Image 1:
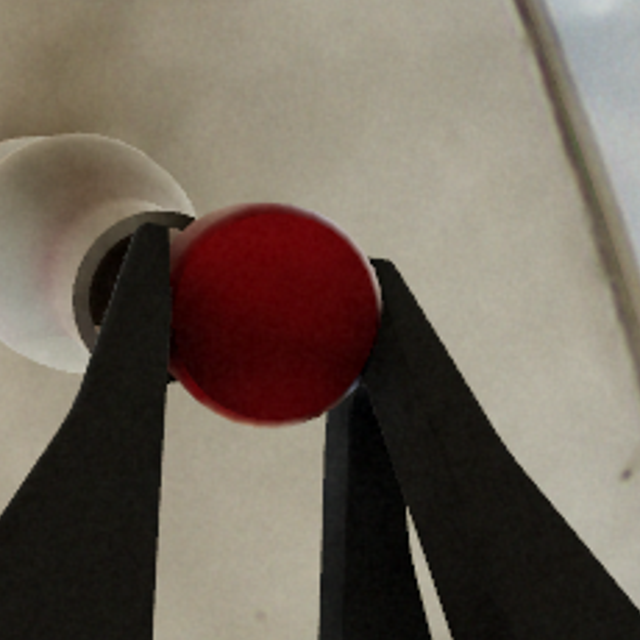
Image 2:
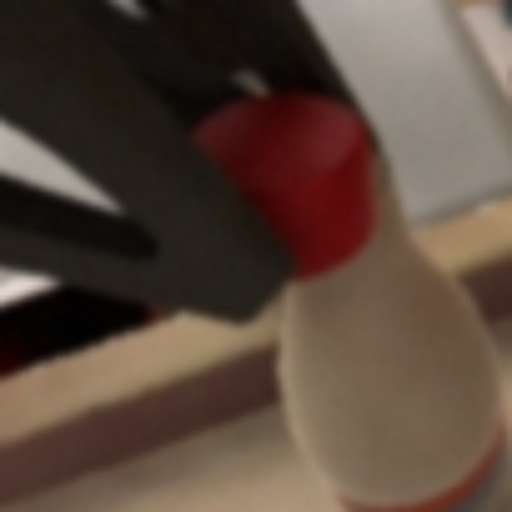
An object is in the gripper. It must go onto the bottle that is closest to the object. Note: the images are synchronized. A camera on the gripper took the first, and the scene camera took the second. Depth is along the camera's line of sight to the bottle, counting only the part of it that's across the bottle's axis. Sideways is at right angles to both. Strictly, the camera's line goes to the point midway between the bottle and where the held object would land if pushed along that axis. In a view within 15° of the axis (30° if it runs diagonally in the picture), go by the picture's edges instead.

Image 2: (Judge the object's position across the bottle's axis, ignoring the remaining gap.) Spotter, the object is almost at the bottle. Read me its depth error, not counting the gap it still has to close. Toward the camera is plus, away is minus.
+9 mm

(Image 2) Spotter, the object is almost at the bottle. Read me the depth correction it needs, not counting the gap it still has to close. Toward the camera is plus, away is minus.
-9 mm

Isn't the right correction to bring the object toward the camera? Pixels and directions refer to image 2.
No

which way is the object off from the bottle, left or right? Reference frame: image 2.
left

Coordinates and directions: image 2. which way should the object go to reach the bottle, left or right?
right

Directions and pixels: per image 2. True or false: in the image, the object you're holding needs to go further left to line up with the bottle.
False

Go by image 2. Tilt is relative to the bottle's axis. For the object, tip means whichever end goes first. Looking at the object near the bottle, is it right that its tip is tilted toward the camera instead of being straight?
Yes

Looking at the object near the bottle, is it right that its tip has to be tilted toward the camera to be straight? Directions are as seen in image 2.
No

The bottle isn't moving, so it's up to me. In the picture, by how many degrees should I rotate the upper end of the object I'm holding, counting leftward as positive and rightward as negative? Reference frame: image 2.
8.2°
